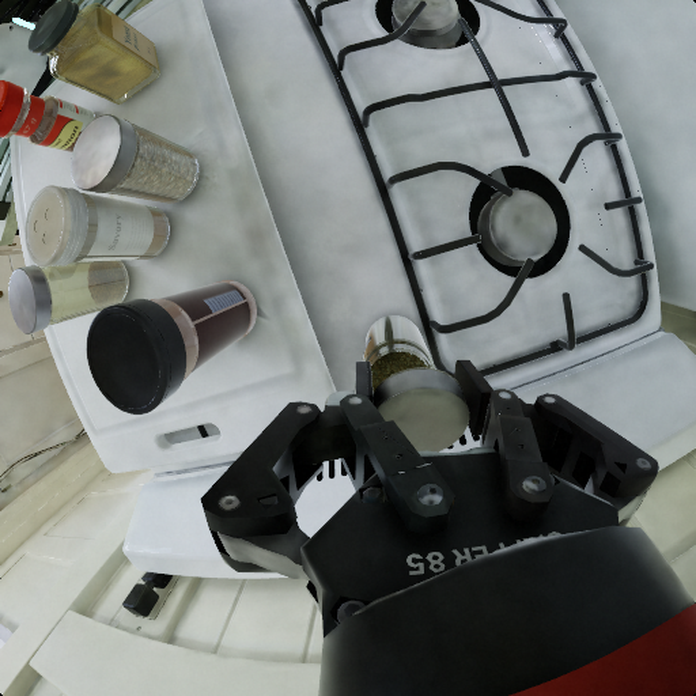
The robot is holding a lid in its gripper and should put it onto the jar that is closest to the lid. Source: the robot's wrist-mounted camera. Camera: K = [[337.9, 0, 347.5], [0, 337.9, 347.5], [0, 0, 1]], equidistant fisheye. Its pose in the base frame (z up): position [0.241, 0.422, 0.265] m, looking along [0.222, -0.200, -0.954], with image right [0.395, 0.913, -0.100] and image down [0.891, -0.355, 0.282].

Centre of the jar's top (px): x=399, y=382
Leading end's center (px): x=416, y=405
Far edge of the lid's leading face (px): x=420, y=436
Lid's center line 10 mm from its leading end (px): x=419, y=420
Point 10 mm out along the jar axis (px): x=399, y=389
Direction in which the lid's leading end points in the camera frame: [0.03, -0.55, 0.84]
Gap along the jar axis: 32.7 mm
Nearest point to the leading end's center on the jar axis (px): x=401, y=408
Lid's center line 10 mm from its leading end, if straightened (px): x=418, y=415
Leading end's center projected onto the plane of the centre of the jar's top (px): x=411, y=380
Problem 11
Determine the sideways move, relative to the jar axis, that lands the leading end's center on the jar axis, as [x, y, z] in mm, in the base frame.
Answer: [-1.0, -7.2, 0.0]
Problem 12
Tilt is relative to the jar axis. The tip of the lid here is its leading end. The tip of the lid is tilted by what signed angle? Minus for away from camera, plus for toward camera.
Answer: +17°
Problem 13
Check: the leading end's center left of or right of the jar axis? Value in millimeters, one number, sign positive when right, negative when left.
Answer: 7.3
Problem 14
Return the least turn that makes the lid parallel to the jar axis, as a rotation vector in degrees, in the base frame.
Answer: [-3, -17, 0]
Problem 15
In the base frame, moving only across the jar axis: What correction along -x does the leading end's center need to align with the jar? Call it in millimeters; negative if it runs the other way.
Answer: 1.0
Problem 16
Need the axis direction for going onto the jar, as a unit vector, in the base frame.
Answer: [0.00, 0.00, -1.00]
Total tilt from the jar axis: 17 degrees
